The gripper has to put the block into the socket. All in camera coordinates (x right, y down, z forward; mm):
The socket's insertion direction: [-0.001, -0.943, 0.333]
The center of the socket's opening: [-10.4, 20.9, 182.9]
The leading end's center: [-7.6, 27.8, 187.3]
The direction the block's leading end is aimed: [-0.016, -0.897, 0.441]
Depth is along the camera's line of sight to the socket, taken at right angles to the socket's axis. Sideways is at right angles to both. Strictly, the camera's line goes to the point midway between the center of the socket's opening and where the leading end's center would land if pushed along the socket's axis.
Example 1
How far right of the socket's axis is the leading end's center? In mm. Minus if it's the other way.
3.1

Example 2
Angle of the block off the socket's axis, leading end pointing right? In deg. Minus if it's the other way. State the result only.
-0.5

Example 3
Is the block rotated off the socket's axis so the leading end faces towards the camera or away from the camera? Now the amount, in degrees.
6.8° away

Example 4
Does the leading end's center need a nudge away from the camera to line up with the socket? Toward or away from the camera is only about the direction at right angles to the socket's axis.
no
